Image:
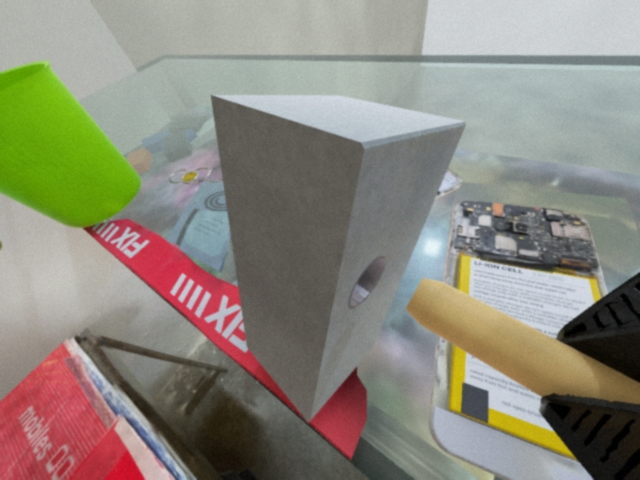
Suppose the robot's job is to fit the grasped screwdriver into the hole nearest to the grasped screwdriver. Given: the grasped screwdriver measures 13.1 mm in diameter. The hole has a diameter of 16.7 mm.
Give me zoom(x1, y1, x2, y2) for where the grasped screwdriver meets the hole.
zoom(260, 100, 640, 480)
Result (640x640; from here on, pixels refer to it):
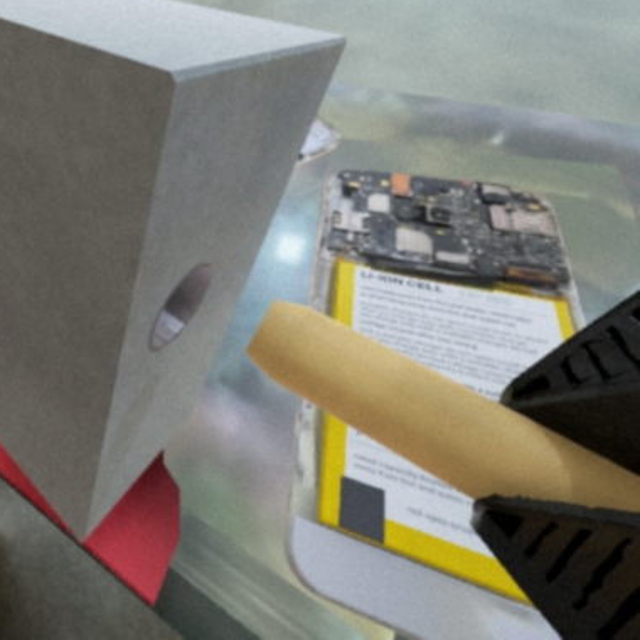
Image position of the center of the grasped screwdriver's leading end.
(259, 325)
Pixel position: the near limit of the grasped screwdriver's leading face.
(260, 324)
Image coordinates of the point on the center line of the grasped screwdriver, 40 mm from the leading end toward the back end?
(567, 495)
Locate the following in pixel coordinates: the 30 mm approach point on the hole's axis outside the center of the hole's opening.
(356, 425)
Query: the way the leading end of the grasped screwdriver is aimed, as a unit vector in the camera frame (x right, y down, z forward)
[-0.80, -0.44, 0.41]
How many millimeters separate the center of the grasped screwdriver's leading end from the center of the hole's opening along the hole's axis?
12.2 mm
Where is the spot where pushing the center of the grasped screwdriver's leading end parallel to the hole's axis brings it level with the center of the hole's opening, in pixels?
(197, 286)
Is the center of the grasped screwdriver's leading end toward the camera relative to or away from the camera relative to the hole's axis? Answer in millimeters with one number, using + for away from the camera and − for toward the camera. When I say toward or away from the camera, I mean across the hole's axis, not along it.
0.9
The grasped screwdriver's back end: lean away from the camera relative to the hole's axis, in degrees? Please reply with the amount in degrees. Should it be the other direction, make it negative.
7
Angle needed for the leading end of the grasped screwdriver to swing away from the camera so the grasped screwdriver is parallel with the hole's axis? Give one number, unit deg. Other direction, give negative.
7
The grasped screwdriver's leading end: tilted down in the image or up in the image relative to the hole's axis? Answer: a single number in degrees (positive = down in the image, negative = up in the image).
4
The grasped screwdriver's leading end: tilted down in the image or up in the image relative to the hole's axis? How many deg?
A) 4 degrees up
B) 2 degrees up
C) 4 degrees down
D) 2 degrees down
C
